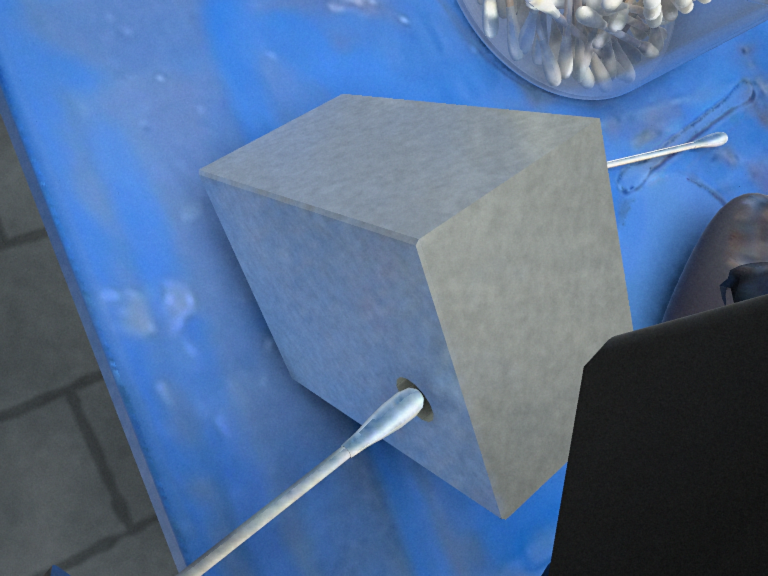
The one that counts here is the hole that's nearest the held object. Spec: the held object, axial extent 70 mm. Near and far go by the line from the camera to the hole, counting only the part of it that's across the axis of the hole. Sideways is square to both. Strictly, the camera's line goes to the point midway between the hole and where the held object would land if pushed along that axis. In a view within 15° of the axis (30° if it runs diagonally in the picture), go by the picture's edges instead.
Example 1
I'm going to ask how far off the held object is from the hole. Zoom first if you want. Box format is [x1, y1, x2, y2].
[260, 320, 500, 560]
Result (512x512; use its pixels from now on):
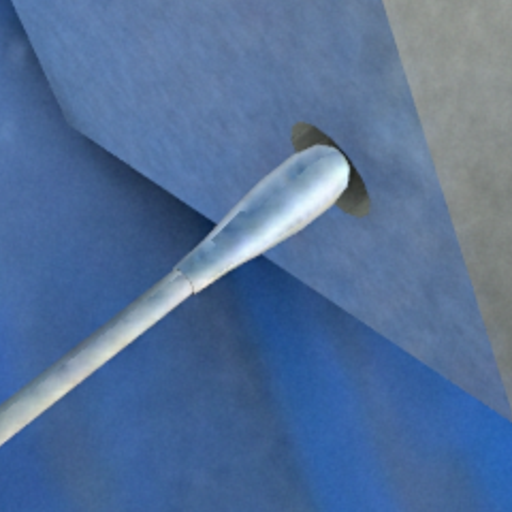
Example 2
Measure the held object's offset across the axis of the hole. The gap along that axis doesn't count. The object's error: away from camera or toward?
Toward the camera.
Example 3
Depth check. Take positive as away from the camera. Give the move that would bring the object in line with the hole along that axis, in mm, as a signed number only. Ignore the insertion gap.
+8.9
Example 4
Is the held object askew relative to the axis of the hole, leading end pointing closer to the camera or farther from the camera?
Farther
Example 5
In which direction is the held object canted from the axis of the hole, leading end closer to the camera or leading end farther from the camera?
Farther
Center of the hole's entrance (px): (329, 169)
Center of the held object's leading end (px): (340, 157)
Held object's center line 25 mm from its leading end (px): (66, 373)
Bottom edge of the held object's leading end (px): (357, 179)
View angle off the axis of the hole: 68.4°
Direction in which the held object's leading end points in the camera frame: [0.73, -0.49, 0.47]
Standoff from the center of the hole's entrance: 2.3 mm
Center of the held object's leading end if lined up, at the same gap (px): (307, 187)
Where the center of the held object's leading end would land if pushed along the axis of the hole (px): (363, 139)
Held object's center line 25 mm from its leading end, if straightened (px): (63, 376)
